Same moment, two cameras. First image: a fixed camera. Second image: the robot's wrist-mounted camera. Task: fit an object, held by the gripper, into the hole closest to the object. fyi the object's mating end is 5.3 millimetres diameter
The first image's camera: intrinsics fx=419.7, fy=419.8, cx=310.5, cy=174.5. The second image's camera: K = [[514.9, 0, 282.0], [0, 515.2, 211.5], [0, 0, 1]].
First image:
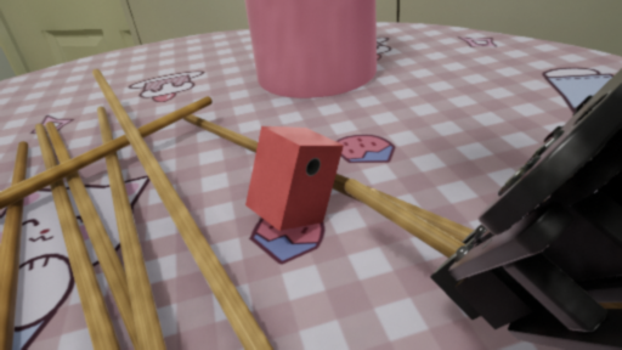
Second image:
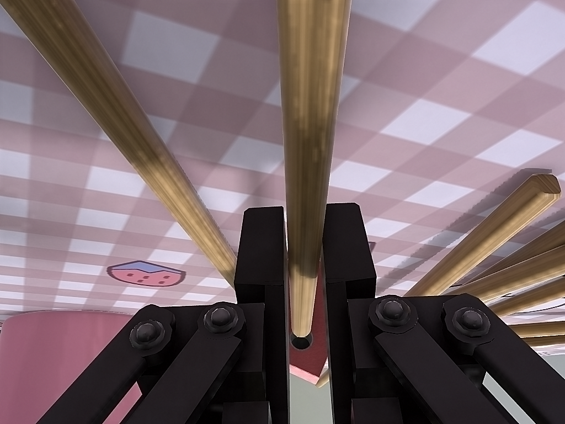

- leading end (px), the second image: (301, 329)
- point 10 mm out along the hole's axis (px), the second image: (302, 332)
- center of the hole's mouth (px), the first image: (313, 166)
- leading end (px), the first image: (348, 184)
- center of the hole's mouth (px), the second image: (301, 338)
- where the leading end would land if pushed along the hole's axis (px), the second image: (299, 339)
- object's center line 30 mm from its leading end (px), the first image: (422, 229)
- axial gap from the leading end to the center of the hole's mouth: 17 mm
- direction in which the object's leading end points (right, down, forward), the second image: [0.02, 0.47, 0.88]
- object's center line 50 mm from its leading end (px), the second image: (304, 256)

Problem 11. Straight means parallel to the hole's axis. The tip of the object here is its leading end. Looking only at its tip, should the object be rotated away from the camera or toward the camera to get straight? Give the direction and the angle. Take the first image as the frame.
Away from the camera, 4°

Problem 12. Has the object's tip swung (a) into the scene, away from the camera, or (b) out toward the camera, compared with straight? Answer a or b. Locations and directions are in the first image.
b
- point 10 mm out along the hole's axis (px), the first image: (332, 177)
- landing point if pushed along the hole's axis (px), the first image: (314, 165)
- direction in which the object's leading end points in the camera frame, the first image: [-0.67, -0.44, 0.60]

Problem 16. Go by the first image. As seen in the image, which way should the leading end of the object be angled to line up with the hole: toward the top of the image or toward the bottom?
bottom
